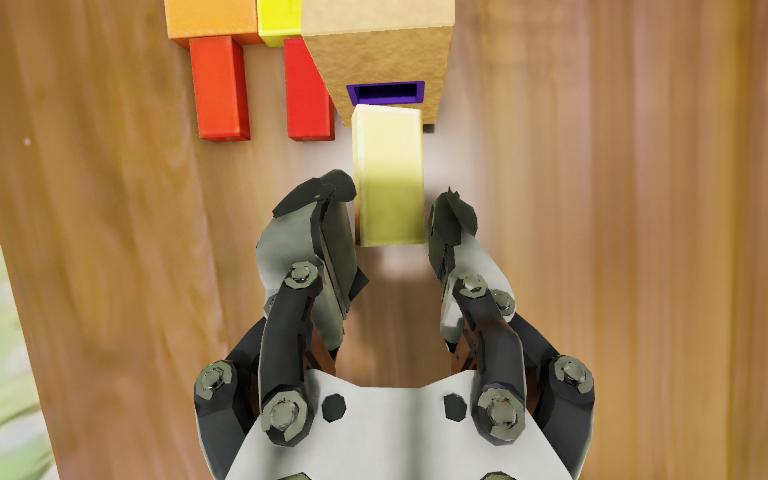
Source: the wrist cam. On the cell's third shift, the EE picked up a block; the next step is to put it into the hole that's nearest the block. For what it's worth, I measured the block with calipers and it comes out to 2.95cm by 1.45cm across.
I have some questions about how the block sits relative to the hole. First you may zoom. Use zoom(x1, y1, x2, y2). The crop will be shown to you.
zoom(220, 0, 570, 350)
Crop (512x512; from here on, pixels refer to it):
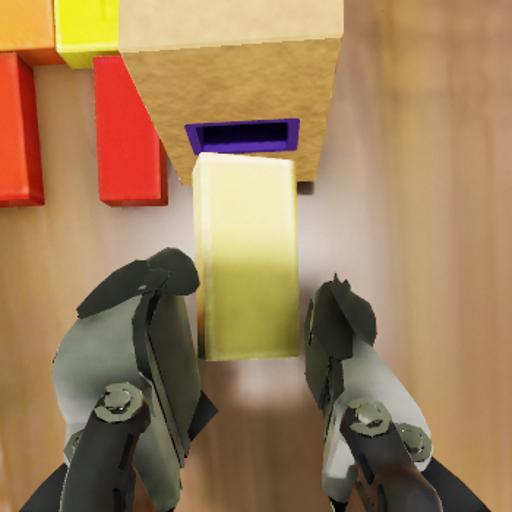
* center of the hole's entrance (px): x=243, y=138
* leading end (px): x=243, y=165
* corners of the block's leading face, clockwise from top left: x=199, y=150, x=296, y=159, x=279, y=177, x=191, y=170
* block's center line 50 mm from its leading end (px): x=247, y=327
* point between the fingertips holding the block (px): x=252, y=303
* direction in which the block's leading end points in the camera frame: [-0.03, -1.00, -0.03]
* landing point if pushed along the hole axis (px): x=243, y=115
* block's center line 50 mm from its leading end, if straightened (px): x=243, y=325
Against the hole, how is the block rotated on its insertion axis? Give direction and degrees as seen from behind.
Clockwise 20°
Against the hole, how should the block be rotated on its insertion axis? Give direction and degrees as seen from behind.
Anticlockwise 20°
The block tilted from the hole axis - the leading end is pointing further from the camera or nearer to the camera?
nearer
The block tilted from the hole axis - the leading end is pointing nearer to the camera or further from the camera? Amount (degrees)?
nearer, 6°
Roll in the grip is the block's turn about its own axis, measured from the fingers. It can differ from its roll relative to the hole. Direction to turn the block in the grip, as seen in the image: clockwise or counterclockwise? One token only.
counterclockwise
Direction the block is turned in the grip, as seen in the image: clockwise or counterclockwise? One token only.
clockwise
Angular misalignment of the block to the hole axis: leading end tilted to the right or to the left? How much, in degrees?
left, 1°
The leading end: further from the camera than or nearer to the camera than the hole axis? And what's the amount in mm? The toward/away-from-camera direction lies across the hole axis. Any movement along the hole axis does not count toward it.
nearer, 12.4 mm
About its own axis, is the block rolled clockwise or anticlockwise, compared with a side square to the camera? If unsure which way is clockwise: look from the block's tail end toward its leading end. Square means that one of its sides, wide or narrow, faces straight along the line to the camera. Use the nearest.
clockwise
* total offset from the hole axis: 12.4 mm
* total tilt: 7°
